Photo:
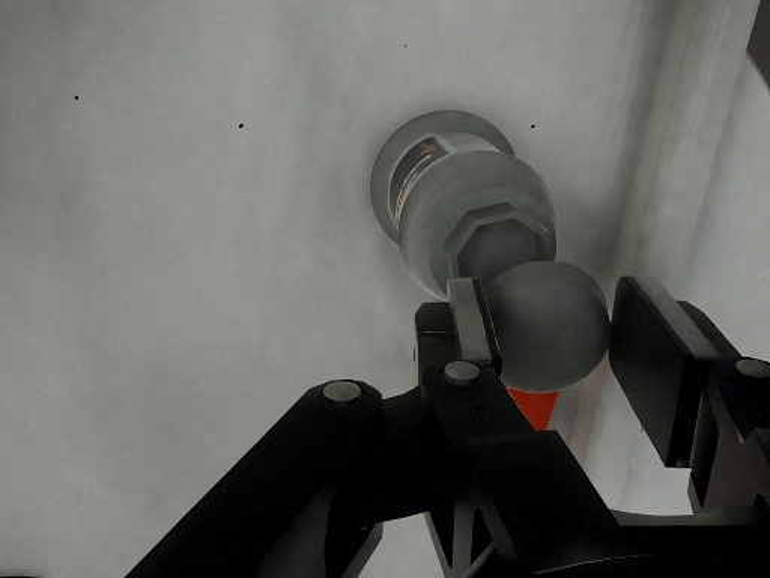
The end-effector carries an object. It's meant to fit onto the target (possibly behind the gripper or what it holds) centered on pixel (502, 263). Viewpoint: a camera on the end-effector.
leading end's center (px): (538, 319)
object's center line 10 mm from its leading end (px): (546, 347)
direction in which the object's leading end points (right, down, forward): [-0.02, -0.54, 0.84]
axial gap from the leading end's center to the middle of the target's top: 7.3 mm
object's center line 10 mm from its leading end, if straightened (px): (552, 339)
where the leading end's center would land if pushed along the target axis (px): (528, 306)
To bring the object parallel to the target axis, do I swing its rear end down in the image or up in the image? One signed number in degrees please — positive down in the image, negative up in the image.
-10
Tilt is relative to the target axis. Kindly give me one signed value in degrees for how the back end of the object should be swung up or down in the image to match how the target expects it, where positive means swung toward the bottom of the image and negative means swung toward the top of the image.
-10°
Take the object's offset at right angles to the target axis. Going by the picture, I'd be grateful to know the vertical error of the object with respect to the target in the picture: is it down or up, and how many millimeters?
Down, 10.8 mm
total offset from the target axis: 12.7 mm
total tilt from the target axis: 12 degrees
